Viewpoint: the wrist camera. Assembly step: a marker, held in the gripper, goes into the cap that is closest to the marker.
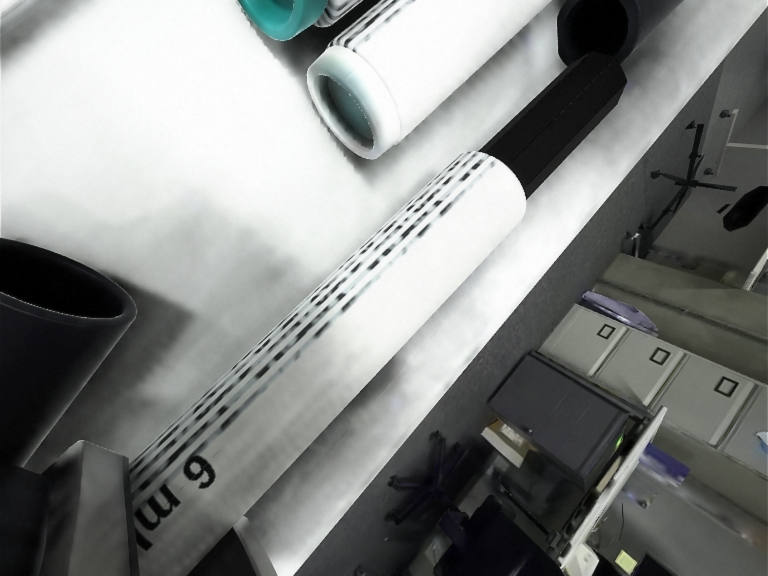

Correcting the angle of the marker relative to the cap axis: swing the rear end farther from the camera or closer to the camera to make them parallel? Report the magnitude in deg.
1.4 degrees farther
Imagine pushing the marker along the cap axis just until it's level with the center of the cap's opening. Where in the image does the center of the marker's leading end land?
x=627, y=52
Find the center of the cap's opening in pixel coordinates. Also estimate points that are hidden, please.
x=594, y=31
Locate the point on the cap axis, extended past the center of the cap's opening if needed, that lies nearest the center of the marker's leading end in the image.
x=559, y=62
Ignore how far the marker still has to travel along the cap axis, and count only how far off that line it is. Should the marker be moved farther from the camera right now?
Yes
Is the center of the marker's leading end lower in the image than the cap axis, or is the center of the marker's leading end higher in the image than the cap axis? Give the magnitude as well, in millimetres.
9 mm lower
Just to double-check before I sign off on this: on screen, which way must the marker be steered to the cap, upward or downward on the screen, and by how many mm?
Upward, 9 mm
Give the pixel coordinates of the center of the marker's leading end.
x=593, y=84
